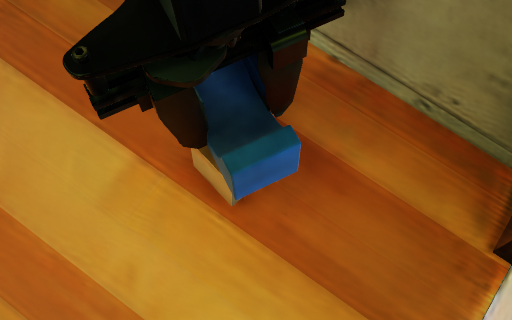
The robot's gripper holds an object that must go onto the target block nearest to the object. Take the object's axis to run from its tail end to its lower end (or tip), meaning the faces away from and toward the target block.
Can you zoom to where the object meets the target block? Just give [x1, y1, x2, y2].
[90, 50, 300, 260]
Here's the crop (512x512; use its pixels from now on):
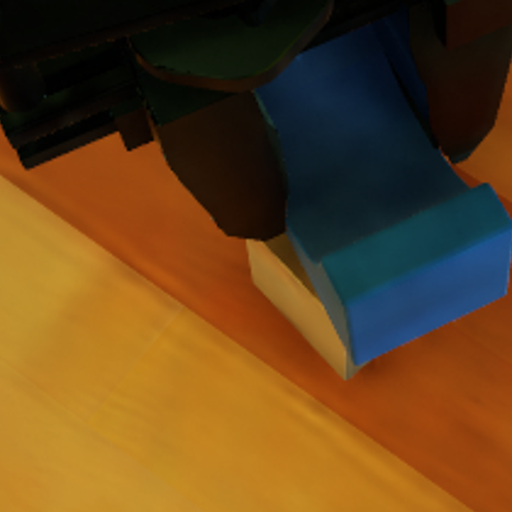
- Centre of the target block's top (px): [351, 228]
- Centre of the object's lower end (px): [357, 193]
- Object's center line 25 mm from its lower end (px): [349, 125]
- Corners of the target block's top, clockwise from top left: [239, 220], [357, 128], [463, 235], [345, 334]
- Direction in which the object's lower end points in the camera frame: [0.01, 0.39, 0.92]
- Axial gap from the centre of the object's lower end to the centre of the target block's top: 9 mm
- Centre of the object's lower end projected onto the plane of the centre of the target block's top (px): [356, 214]
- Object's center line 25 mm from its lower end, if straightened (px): [358, 127]
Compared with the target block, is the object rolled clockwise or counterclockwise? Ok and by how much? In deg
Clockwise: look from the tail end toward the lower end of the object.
Clockwise, 16 deg
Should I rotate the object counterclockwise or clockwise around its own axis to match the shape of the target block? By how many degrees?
Counterclockwise, 16 deg
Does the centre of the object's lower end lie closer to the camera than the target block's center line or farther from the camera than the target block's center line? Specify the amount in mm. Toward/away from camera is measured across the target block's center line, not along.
Farther, 3 mm
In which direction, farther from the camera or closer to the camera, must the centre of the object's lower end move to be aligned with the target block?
Closer
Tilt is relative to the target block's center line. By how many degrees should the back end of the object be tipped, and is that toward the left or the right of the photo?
3°, toward the right.
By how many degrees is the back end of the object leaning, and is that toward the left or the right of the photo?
3°, toward the left.
